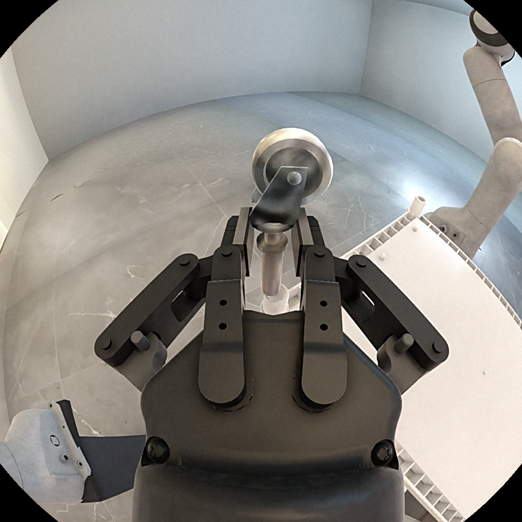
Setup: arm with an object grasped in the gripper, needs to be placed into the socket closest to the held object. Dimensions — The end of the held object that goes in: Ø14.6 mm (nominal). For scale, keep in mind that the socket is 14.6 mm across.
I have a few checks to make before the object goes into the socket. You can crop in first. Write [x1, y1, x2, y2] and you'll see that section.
[220, 240, 320, 340]
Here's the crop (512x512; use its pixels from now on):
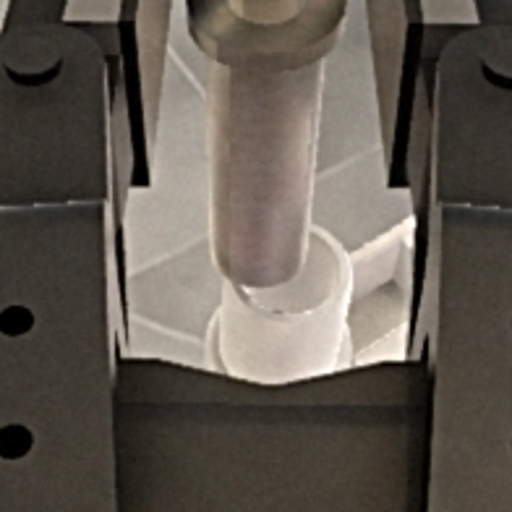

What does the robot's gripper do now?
Swing the object's upper end 4° to the near side, pivoting on its leading end. Shift the object 5 mm right and 1 mm to the far side. Then push it straight in.
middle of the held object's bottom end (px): x=258, y=257
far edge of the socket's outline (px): x=294, y=228
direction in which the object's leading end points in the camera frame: [0.00, 0.67, 0.74]
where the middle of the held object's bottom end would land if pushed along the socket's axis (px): x=257, y=270
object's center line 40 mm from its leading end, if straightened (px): x=273, y=93
